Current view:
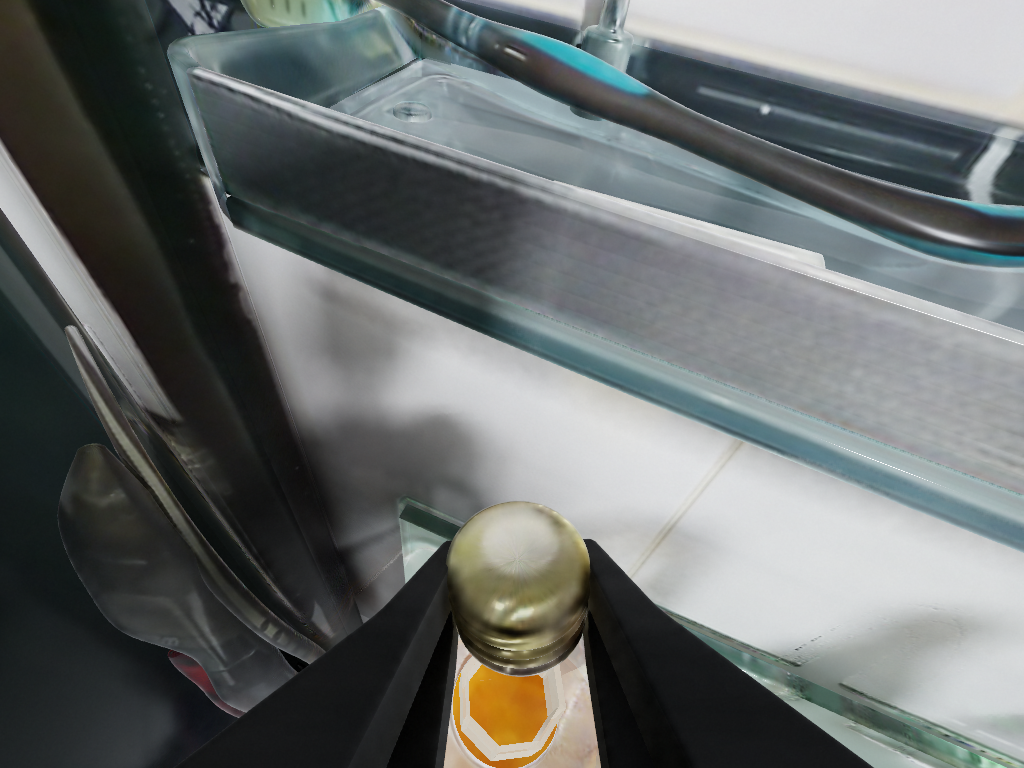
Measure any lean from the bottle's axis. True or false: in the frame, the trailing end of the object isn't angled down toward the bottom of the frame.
True
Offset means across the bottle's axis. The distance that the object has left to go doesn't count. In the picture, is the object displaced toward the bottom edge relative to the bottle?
No
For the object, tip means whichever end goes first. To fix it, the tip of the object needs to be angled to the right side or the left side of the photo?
It needs to be angled to the left side.
